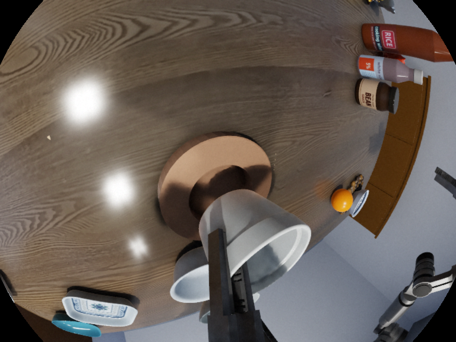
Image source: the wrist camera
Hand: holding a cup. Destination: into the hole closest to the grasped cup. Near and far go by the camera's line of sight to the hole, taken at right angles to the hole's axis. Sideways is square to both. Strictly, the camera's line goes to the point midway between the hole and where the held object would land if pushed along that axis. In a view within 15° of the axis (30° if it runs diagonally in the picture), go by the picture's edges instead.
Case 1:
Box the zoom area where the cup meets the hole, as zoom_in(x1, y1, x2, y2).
zoom_in(130, 100, 320, 290)
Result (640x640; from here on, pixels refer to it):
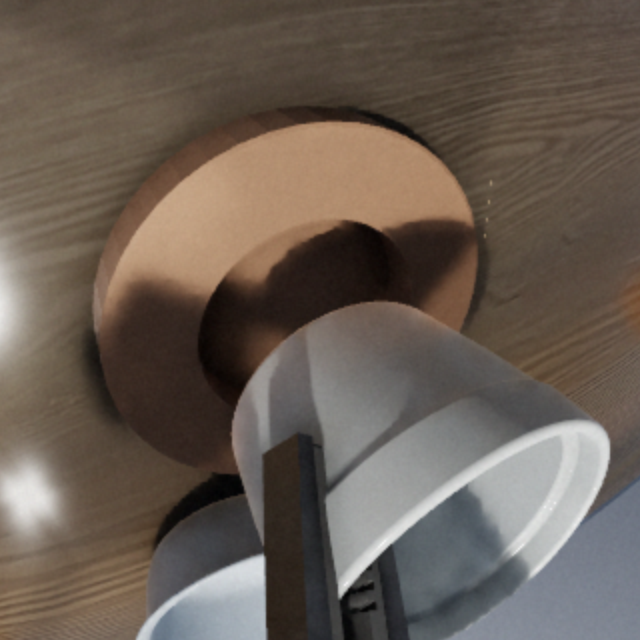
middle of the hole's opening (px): (312, 327)
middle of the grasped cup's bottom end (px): (342, 401)
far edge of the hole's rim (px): (356, 388)
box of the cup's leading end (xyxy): [230, 299, 438, 485]
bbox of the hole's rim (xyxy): [198, 219, 411, 417]
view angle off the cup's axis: 50.1°

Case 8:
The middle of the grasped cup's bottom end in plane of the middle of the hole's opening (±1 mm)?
no
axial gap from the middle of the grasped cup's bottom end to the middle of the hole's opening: 30 mm
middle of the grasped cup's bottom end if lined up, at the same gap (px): (355, 382)
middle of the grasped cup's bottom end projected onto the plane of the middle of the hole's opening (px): (301, 345)
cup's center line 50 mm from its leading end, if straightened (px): (436, 524)

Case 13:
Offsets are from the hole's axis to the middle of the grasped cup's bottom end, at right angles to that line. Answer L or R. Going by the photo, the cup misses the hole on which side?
L

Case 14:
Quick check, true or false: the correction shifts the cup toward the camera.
True

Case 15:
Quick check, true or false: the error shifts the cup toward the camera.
False

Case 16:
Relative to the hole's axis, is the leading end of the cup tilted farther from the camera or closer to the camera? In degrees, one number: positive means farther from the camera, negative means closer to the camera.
0.2

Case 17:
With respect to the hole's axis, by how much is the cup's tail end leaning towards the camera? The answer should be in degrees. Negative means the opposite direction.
0.2
